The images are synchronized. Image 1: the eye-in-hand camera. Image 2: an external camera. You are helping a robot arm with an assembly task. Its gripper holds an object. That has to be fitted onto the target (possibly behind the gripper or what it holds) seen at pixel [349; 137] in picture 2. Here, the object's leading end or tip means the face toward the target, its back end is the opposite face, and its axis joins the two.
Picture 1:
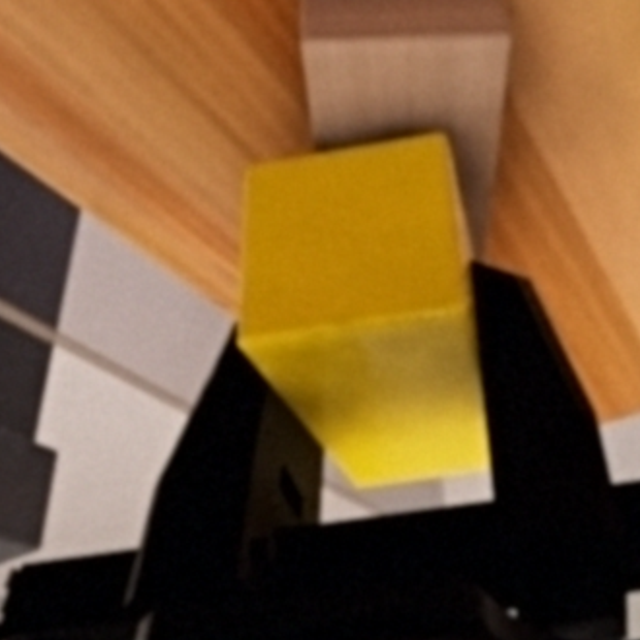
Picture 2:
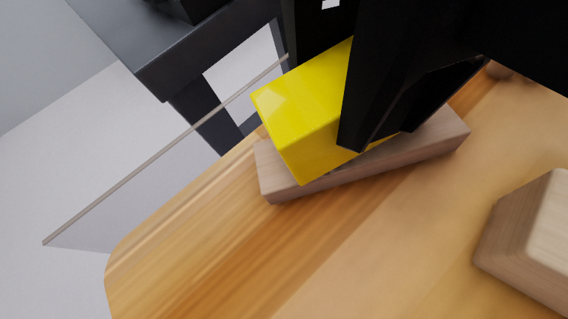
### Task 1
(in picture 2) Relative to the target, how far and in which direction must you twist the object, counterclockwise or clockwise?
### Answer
Twist it 11° clockwise.
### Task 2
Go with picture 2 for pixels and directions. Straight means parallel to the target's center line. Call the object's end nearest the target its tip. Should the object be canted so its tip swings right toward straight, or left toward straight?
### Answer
Left
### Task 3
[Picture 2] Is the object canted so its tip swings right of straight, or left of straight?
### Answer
Right
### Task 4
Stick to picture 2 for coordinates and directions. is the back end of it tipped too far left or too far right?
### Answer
left
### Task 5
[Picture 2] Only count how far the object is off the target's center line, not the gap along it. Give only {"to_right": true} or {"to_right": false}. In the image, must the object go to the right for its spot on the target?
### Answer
{"to_right": true}
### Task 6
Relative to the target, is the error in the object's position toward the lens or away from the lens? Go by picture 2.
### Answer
Away from the lens
